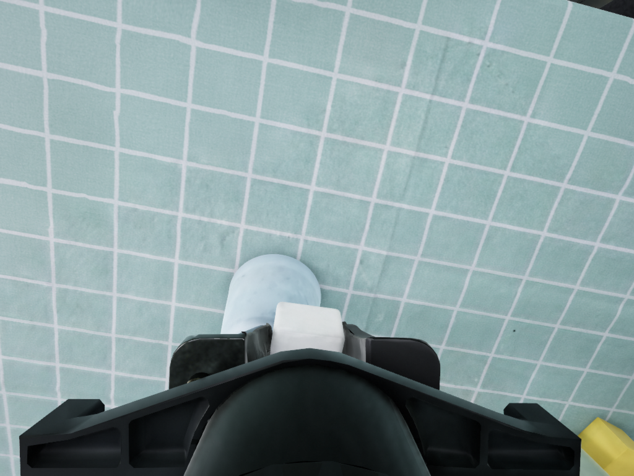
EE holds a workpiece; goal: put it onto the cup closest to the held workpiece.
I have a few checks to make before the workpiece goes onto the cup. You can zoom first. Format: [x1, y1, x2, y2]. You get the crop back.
[100, 166, 410, 476]
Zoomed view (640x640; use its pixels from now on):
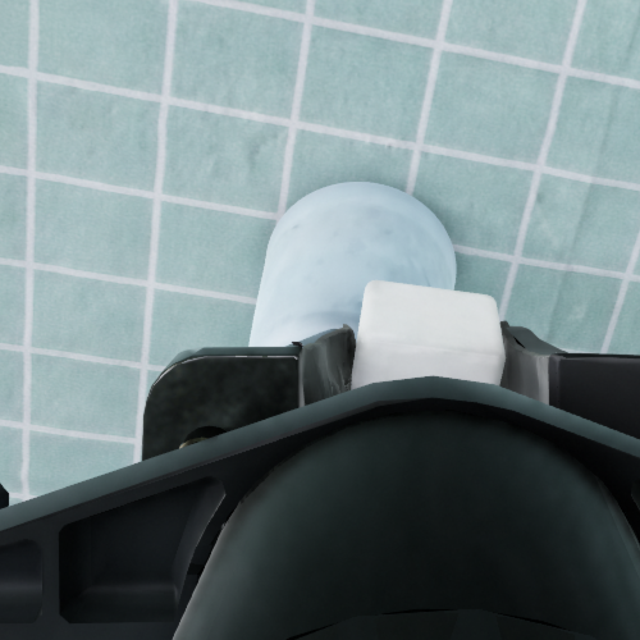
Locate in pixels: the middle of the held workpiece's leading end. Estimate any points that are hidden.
[422, 340]
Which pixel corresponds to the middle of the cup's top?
[337, 405]
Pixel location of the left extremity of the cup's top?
[244, 397]
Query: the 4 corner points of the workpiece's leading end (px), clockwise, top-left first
[368, 275], [495, 293], [472, 401], [351, 386]
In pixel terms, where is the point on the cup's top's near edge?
[344, 326]
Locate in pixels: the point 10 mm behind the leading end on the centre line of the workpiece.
[422, 364]
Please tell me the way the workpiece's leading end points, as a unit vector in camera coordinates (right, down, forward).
[-0.03, -0.33, 0.94]
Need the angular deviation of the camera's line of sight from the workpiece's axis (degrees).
34 degrees
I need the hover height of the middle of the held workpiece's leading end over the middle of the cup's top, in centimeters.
1.5 cm
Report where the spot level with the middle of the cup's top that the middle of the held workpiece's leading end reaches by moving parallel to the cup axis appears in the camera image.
[422, 310]
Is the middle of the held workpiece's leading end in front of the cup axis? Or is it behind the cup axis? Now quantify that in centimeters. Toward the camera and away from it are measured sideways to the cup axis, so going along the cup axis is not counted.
in front, 3.4 cm
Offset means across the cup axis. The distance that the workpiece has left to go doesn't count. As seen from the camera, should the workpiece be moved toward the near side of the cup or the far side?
far
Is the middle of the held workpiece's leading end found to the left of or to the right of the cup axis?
right
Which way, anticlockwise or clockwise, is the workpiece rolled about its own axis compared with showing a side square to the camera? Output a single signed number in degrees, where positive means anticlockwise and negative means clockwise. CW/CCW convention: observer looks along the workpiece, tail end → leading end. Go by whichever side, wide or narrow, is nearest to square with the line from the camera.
-9
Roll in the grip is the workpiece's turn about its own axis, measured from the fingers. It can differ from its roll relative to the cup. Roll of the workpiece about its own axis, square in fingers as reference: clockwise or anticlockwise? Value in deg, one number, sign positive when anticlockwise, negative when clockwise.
-8
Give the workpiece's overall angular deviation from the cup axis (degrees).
0 degrees
